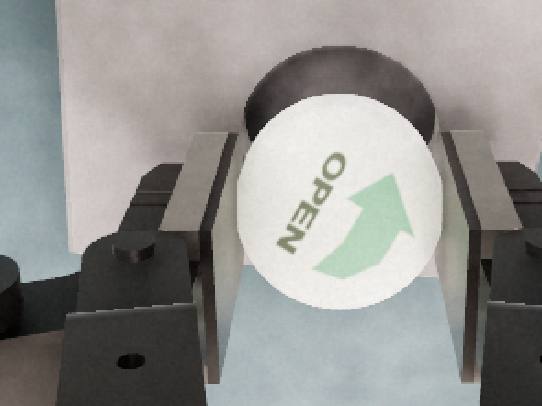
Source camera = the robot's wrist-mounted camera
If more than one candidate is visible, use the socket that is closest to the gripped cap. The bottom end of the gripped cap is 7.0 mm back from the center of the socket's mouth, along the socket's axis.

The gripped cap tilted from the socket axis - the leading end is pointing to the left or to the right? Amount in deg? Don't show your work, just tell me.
0°

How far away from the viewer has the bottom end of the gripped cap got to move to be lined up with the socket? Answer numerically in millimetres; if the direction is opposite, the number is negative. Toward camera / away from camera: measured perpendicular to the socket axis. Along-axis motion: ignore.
-6.2

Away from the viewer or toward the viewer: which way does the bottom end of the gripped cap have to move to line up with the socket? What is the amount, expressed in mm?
toward, 6.2 mm

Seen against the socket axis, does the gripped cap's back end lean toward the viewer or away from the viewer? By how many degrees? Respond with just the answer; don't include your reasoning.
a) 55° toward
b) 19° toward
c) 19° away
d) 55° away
b

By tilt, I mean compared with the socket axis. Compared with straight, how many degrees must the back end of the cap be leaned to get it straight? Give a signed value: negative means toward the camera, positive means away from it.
+19°

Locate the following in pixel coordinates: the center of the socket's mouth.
(339, 138)

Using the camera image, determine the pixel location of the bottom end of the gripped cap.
(338, 191)

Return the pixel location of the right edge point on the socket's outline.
(439, 139)

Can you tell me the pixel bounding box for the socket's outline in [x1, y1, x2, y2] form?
[240, 46, 439, 222]

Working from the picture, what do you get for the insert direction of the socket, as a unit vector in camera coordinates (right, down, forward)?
[0.03, -0.45, 0.89]

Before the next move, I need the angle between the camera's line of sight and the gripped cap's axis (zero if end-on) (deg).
11°

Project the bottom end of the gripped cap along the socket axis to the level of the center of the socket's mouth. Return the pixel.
(339, 170)

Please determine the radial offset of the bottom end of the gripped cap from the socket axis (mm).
6.2 mm
